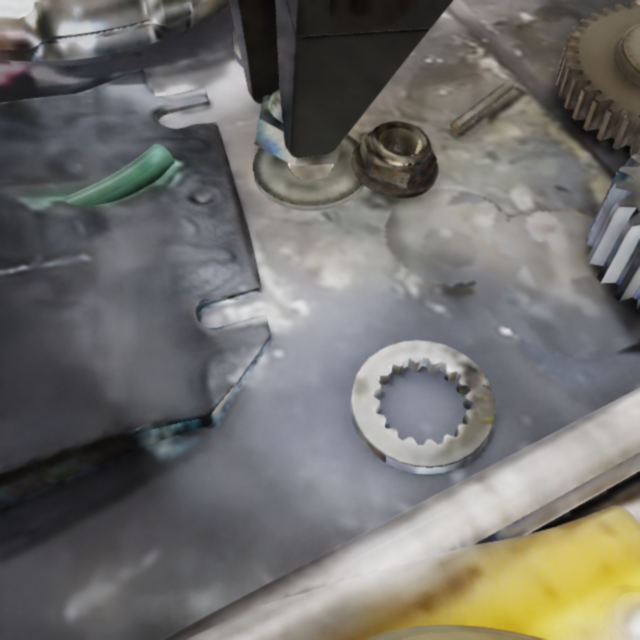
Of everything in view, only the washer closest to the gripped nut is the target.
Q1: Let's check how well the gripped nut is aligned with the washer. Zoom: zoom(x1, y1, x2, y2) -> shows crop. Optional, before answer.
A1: zoom(170, 40, 370, 240)
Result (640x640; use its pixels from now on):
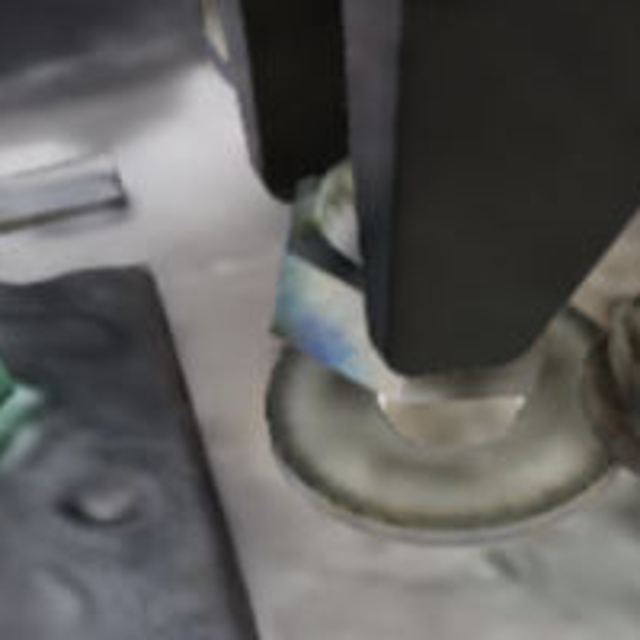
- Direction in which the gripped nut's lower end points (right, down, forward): [-0.25, 0.72, 0.65]
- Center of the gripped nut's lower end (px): (404, 327)
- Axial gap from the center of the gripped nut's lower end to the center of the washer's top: 6 mm
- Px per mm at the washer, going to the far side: 8.7
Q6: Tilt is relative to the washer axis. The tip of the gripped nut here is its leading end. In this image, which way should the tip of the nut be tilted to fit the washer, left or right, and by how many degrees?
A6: Right, 15 degrees
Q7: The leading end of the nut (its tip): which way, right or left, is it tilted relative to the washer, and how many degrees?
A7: Left, 15°
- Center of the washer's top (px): (450, 394)
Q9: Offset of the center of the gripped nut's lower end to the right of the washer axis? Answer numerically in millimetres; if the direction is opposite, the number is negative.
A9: -3
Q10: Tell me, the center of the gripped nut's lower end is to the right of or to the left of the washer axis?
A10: Left
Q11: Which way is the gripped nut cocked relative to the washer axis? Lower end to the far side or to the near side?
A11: Near side
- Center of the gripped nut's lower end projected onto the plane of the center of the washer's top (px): (407, 390)
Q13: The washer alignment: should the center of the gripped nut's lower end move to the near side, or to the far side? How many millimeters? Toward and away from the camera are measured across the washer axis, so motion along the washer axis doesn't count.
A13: Near side, 1 mm
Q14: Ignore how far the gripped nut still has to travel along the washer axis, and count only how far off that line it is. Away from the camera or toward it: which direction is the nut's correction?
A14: Toward the camera.
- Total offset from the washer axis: 3 mm
